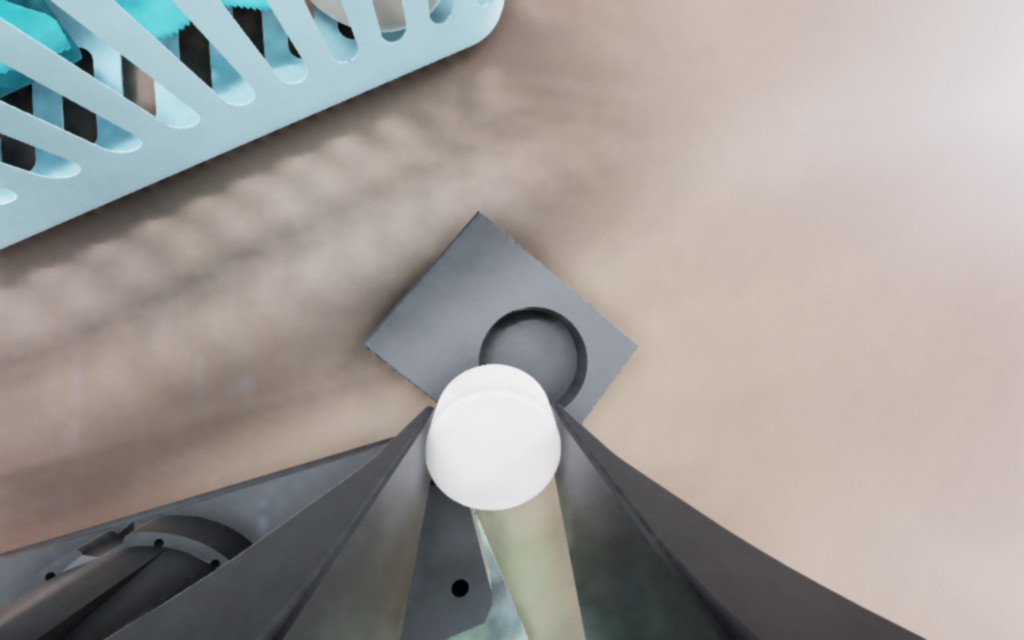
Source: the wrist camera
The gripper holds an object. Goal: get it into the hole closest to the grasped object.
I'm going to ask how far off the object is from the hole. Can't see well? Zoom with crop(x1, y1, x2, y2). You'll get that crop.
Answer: crop(320, 240, 670, 590)
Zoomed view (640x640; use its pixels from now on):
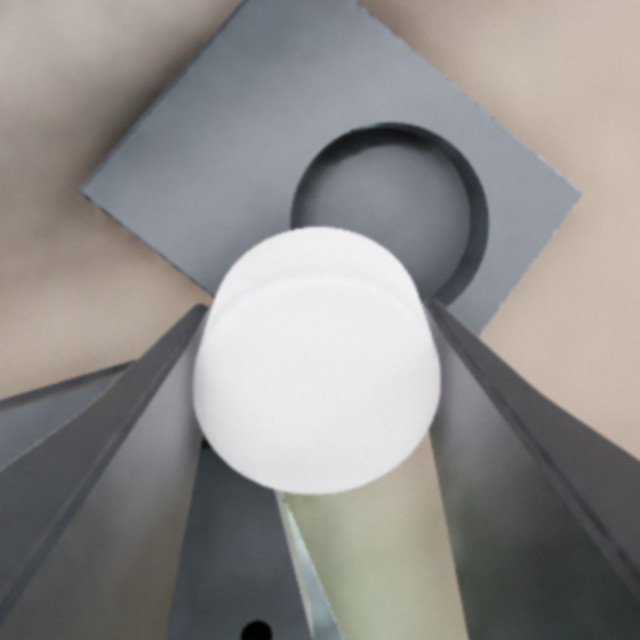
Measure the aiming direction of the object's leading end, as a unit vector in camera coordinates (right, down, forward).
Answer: [-0.06, -0.22, 0.97]
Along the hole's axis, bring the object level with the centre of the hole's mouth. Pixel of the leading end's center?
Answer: (315, 314)
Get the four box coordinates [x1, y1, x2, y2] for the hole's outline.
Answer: [290, 123, 488, 325]
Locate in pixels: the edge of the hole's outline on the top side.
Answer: (391, 122)
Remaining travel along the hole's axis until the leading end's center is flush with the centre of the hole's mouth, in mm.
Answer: Can't tell exactly when looking along the axis: roughly 4 to 16 mm. A look from the side would help.
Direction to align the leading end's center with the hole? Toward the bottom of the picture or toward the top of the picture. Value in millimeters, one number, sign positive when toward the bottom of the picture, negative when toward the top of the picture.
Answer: -18
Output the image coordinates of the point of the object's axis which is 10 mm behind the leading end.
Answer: (317, 356)
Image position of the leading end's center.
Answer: (317, 325)
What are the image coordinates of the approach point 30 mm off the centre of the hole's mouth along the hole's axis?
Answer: (430, 238)
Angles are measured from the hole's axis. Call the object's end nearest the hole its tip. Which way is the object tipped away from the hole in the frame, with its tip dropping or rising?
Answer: rising
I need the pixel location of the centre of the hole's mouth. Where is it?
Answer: (391, 223)
